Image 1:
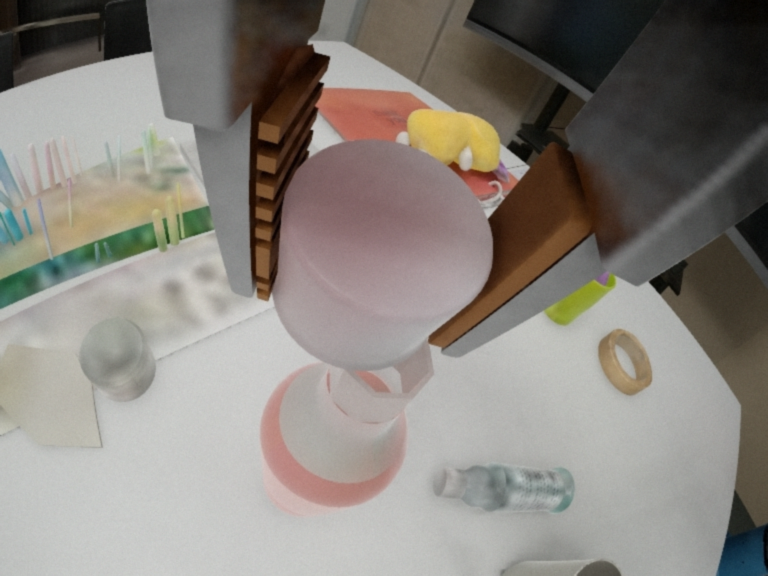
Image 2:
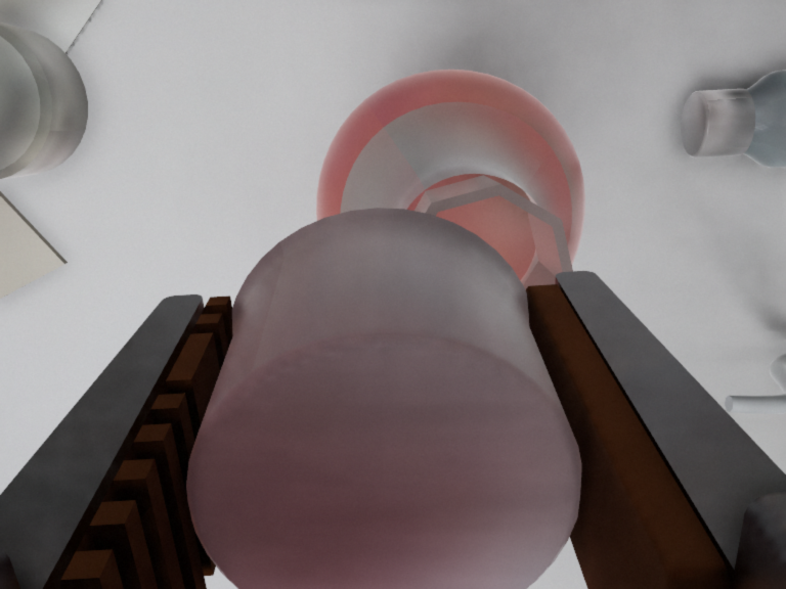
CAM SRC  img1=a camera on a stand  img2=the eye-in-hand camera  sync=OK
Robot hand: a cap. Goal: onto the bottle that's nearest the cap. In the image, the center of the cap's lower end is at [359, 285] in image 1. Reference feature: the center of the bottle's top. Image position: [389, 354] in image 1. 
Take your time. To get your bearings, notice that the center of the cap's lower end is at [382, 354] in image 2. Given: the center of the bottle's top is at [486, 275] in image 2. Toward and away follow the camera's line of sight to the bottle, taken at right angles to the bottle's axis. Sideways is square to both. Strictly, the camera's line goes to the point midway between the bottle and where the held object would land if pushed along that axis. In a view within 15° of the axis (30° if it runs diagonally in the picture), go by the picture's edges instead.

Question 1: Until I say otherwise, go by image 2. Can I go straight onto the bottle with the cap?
No. Tilt the cap's tail end 13° up in the image, pivoting on its leading end. Shift the cap 13.5 mm right and 3.4 mm up in the image. Then slide it straight on.
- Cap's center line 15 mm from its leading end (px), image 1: [382, 241]
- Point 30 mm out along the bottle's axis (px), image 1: [441, 277]
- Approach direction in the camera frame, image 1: [-0.30, 0.61, 0.74]
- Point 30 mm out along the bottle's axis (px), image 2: [525, 338]
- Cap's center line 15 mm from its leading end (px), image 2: [384, 447]
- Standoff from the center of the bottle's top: 24.5 mm
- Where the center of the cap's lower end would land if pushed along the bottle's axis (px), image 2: [385, 299]
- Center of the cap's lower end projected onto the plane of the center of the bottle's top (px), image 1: [333, 349]

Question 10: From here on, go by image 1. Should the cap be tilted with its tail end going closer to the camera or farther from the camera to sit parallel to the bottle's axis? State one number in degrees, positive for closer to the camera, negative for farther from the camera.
-12

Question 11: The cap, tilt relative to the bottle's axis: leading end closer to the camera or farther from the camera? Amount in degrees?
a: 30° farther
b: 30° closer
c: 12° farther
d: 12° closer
c
